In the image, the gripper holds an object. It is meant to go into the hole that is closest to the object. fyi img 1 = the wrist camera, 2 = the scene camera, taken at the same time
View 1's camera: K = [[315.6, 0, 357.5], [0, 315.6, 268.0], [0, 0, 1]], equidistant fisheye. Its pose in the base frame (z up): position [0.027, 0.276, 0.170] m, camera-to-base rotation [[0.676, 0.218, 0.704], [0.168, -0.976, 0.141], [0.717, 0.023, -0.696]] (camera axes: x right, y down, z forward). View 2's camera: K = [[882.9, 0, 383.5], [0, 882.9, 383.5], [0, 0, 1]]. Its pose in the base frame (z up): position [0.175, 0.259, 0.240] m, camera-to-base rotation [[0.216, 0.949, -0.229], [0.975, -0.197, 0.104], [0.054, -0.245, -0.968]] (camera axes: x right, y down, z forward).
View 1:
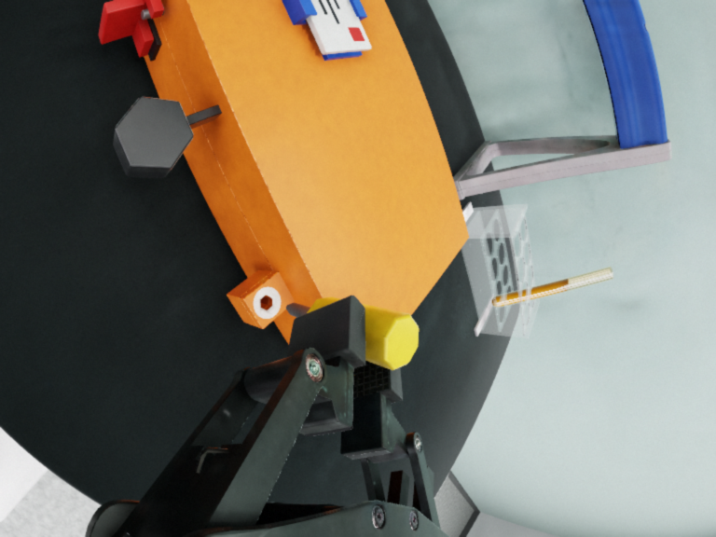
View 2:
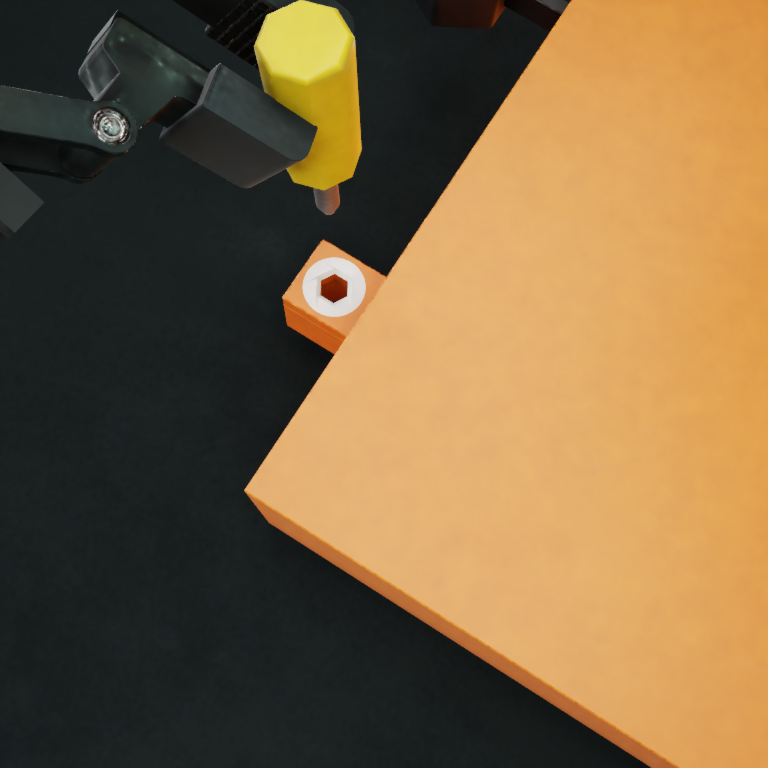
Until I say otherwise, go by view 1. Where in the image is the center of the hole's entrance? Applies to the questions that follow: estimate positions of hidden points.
[267, 303]

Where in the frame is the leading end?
[288, 307]

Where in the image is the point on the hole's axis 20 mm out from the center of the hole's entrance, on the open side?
[290, 308]

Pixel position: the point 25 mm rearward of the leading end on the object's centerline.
[328, 320]

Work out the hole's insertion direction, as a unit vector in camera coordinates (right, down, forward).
[-0.72, -0.02, 0.70]

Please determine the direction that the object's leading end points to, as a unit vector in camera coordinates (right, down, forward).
[-0.68, -0.07, 0.73]

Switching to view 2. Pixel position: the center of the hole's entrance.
[334, 286]

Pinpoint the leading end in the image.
[329, 210]

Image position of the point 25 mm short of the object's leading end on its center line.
[319, 147]

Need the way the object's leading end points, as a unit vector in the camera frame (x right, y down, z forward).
[0.01, 0.27, 0.96]

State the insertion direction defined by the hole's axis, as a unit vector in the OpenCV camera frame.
[-0.05, 0.25, 0.97]

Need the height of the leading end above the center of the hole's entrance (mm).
27.7 mm

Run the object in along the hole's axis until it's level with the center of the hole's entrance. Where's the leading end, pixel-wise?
[329, 260]

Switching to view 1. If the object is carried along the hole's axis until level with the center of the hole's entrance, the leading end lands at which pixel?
[255, 299]

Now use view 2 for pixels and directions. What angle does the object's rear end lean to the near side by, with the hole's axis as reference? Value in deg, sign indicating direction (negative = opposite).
-1

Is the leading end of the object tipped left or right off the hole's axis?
Right

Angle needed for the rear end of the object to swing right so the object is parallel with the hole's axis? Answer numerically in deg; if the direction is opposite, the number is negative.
+3

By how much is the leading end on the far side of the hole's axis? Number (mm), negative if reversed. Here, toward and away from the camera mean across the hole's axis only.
+6.6

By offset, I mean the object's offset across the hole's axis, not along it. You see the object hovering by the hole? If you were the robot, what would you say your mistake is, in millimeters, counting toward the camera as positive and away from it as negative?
-6.6 mm

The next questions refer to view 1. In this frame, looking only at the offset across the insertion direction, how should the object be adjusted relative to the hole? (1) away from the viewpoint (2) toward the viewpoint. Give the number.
1
